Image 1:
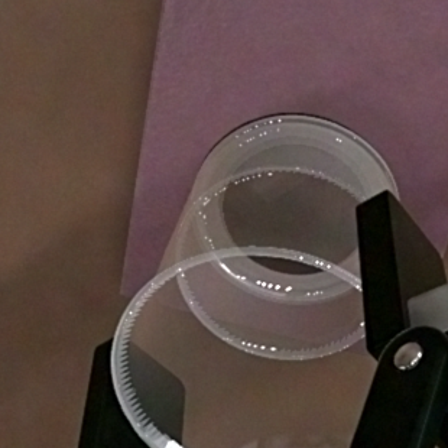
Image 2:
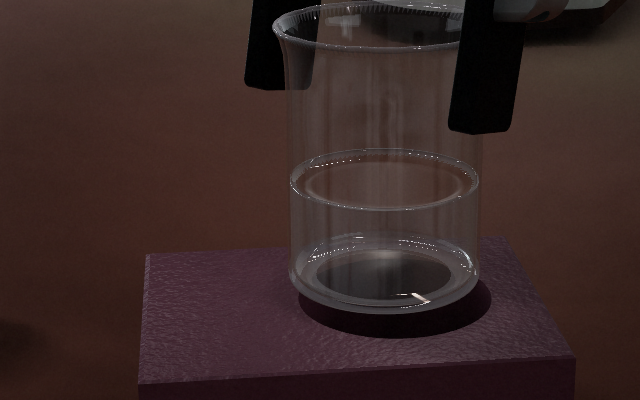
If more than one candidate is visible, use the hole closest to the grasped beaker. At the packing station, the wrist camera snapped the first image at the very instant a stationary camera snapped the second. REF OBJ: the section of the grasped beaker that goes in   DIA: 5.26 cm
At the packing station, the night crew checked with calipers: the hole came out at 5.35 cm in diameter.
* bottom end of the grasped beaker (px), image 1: (295, 208)
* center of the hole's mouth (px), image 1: (293, 209)
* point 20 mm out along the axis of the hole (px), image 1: (285, 246)
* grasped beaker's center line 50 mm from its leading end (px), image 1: (274, 319)
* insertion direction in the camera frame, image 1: [0.13, -0.49, 0.86]
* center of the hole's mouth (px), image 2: (394, 296)
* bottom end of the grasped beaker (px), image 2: (383, 279)
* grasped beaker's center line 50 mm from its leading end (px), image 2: (384, 104)
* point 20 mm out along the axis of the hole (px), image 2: (394, 229)
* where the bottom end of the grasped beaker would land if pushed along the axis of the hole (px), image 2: (383, 296)
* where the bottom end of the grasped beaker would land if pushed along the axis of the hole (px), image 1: (297, 199)
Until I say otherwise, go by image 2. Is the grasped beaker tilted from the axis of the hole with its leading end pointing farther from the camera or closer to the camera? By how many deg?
closer, 1°
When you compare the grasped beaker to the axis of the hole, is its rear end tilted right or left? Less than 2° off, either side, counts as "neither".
neither
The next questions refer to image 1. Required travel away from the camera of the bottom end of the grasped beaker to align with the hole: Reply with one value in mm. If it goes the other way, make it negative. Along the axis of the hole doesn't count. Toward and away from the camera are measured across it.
3
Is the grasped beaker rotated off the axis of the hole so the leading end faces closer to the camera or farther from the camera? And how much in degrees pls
closer, 1°
